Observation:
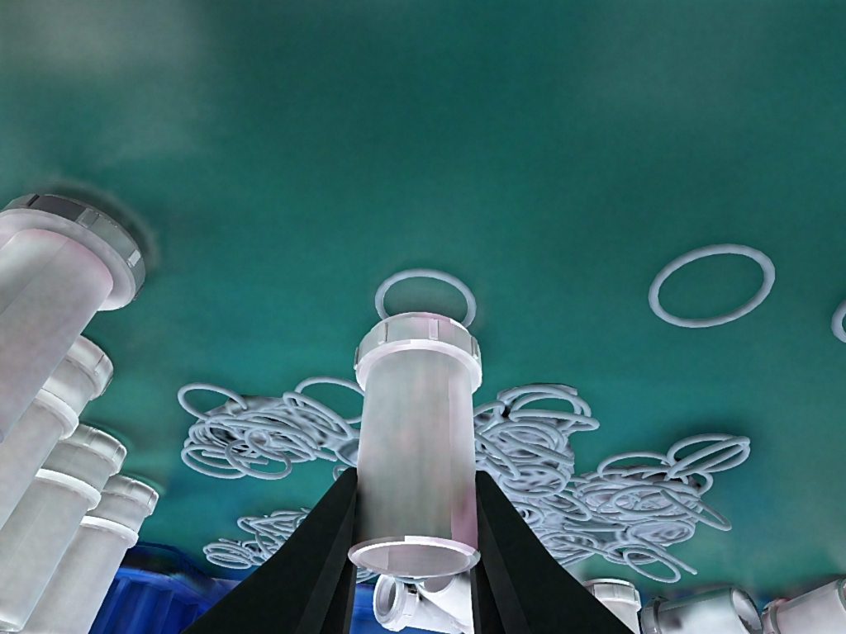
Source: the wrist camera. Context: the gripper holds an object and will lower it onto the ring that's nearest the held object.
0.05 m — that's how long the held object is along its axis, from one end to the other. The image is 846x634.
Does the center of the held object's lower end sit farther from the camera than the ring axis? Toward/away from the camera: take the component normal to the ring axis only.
Yes
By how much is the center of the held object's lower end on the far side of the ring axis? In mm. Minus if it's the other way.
10.3
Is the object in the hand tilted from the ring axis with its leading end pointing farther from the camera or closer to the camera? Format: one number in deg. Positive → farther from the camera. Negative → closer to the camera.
-1.3
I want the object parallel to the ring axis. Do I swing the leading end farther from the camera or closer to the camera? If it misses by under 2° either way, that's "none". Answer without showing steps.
none
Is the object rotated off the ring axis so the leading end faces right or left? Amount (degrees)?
4.8° left
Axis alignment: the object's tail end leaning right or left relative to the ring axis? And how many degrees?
4.8° right
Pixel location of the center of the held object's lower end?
(419, 344)
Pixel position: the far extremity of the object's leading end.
(415, 374)
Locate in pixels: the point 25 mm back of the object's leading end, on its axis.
(417, 436)
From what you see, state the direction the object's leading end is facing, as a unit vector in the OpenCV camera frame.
[0.02, -0.76, 0.65]
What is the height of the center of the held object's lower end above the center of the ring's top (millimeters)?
2.8
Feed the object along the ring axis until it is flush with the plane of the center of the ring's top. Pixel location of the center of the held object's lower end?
(420, 336)
